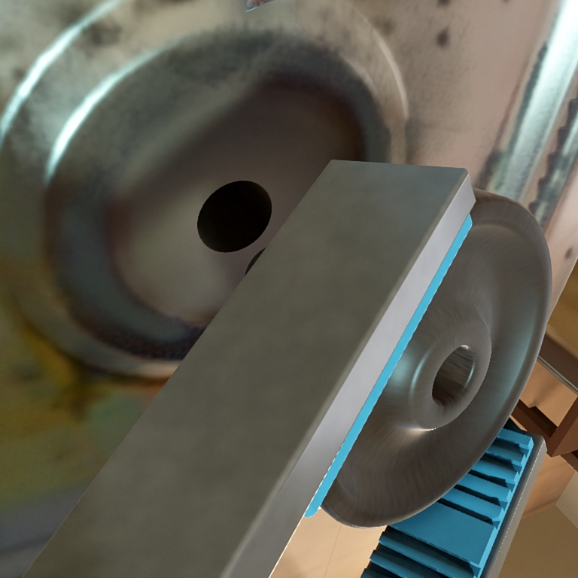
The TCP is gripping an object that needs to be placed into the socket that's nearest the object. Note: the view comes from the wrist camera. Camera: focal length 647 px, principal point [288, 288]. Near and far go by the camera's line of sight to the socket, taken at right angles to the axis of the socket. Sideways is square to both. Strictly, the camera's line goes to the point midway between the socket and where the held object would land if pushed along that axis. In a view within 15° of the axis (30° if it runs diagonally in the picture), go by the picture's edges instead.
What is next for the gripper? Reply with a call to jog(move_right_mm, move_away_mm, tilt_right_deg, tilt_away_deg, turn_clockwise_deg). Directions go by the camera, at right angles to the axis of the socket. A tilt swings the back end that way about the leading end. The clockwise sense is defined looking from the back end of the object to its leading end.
jog(2.8, 1.8, -15, 3, 0)
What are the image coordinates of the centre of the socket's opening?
[235, 217]
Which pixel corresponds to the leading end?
[267, 273]
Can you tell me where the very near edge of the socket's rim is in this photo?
[213, 191]
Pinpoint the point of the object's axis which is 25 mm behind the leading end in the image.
[341, 314]
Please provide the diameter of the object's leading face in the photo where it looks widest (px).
64
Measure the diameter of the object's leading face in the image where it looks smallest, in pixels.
47
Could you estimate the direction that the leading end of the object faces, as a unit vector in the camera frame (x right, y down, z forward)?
[-0.63, -0.35, 0.70]
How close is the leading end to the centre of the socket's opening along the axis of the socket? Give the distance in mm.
26 mm
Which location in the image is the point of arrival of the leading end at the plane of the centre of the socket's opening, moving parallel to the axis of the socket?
[223, 220]
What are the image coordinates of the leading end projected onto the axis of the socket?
[280, 270]
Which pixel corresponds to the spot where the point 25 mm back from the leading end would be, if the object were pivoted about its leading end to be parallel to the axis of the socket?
[322, 340]
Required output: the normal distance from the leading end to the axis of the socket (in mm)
3
